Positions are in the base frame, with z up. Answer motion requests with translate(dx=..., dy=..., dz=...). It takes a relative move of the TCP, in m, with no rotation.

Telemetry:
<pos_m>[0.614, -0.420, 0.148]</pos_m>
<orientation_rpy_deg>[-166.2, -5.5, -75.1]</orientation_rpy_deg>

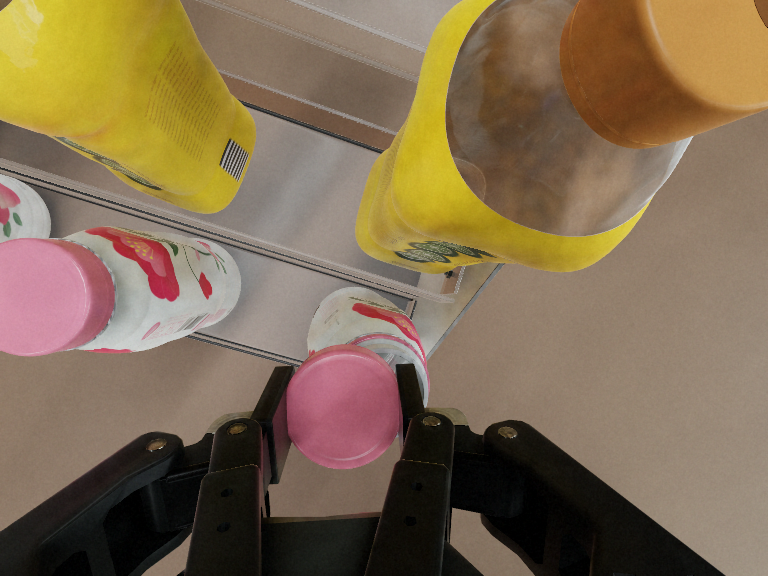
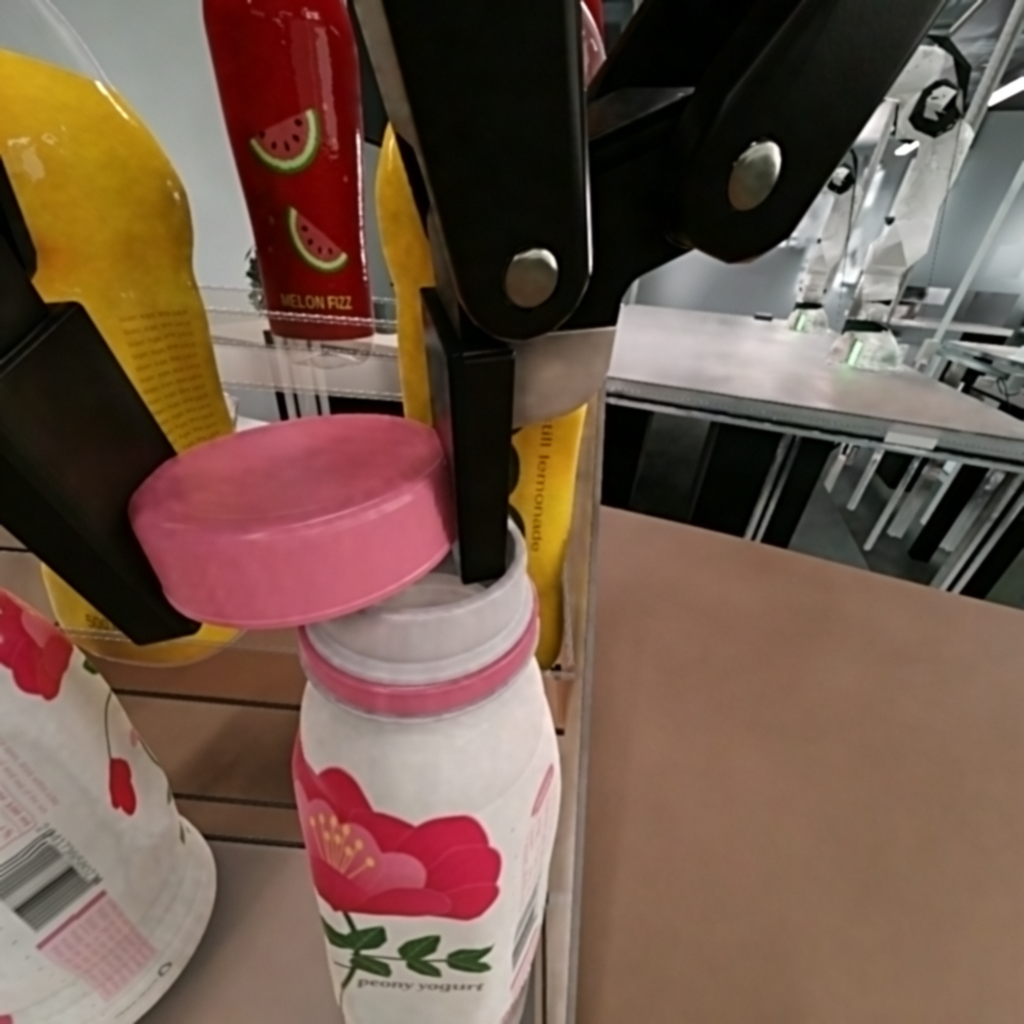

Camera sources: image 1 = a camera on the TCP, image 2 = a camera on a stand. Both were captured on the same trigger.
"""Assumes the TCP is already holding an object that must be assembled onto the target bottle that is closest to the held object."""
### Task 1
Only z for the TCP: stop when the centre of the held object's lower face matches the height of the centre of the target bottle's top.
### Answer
translate(dx=0.000, dy=0.000, dz=-0.004)
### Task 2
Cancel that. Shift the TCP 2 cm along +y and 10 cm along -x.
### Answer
translate(dx=-0.100, dy=0.020, dz=0.000)
